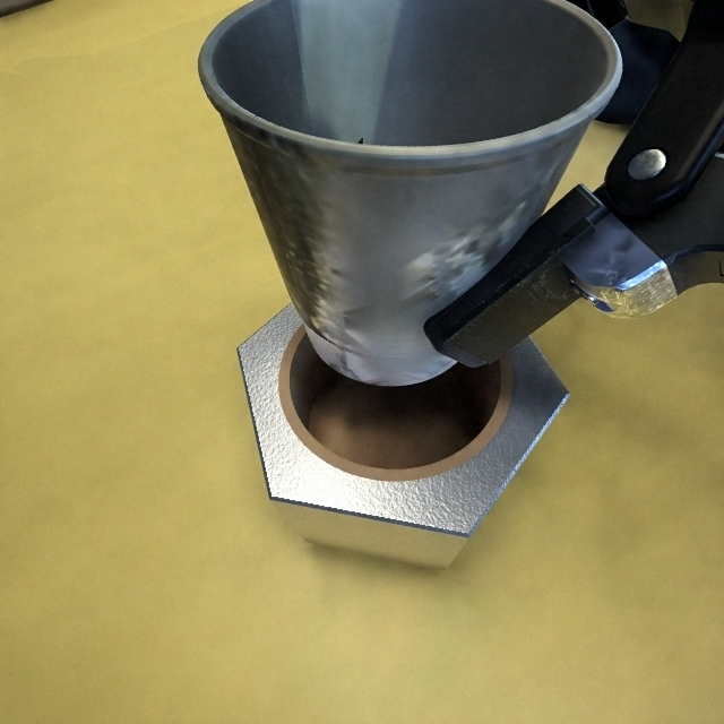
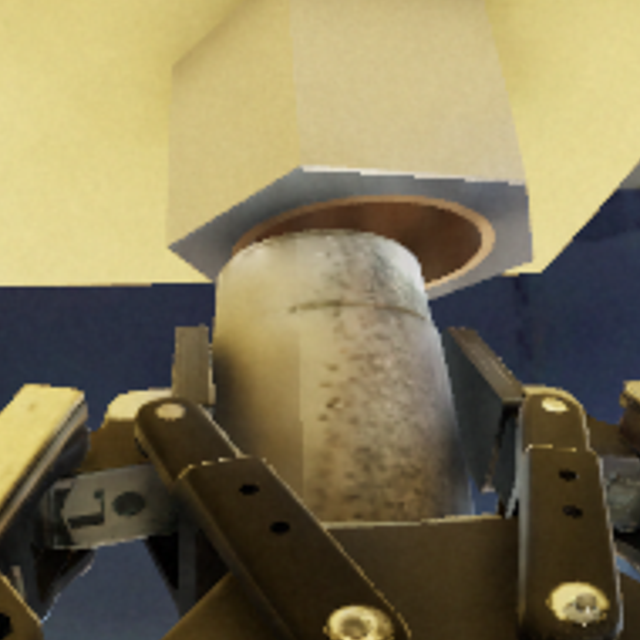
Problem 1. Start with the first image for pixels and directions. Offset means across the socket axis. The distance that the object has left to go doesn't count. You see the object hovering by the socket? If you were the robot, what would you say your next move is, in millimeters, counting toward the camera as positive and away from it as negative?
+13 mm
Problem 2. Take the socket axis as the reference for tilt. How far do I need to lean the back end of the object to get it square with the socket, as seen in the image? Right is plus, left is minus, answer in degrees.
-2.5°
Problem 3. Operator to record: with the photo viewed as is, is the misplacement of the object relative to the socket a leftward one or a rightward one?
Leftward
